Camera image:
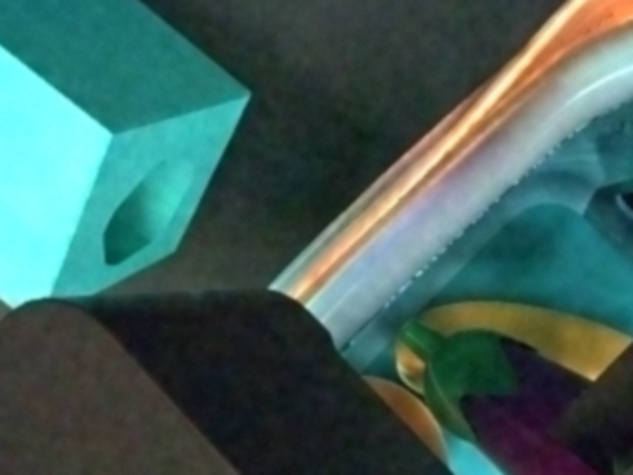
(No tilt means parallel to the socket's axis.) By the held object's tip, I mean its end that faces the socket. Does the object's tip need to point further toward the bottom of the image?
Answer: No

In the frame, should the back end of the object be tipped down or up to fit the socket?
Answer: down

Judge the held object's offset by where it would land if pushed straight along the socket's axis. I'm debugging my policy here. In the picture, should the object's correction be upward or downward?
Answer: Downward

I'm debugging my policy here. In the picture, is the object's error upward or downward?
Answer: Upward
